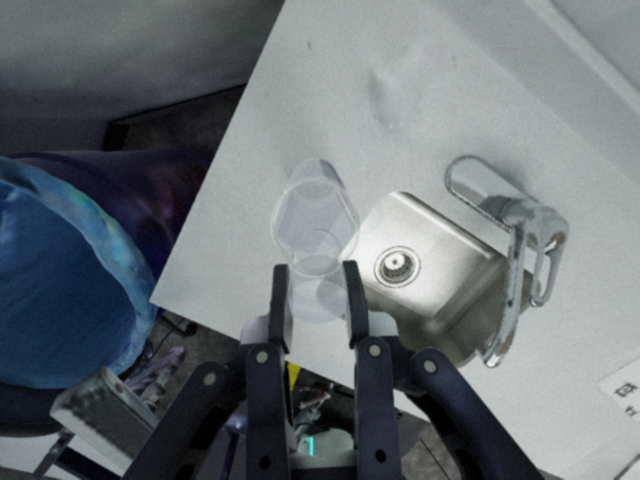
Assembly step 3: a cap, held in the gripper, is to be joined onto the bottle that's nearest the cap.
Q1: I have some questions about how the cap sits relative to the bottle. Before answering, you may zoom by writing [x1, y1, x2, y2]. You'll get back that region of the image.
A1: [270, 200, 390, 320]
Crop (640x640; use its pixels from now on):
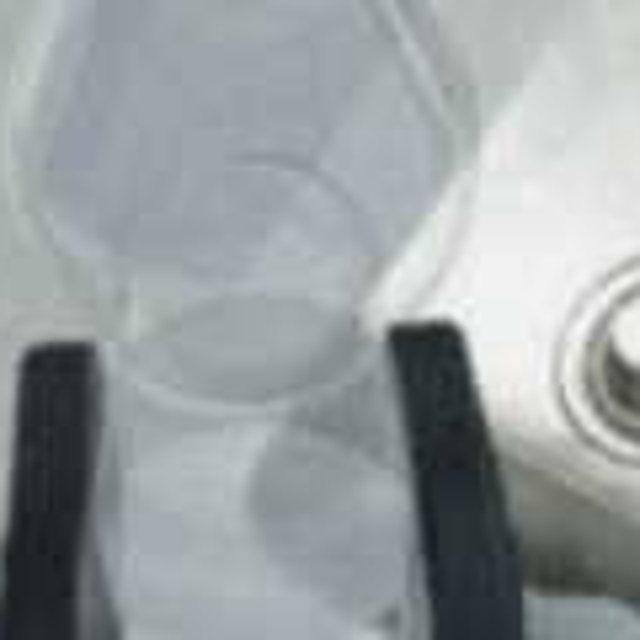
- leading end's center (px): (251, 415)
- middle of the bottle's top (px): (244, 283)
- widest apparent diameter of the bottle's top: 283 px
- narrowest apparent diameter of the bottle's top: 255 px
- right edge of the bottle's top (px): (386, 280)
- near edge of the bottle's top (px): (241, 148)
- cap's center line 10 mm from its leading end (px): (254, 488)
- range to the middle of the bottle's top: 16.3 cm
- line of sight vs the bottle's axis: 25.1 degrees
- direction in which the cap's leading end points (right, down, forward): [-0.03, -0.54, 0.84]
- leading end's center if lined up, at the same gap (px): (246, 413)
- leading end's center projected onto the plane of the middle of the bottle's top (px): (248, 285)
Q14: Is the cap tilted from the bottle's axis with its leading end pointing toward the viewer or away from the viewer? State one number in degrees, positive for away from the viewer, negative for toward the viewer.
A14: -10.8
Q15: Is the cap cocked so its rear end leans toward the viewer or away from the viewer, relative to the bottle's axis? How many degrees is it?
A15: 10.8 degrees away
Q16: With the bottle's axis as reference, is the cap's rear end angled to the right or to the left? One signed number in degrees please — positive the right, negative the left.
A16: +0.6
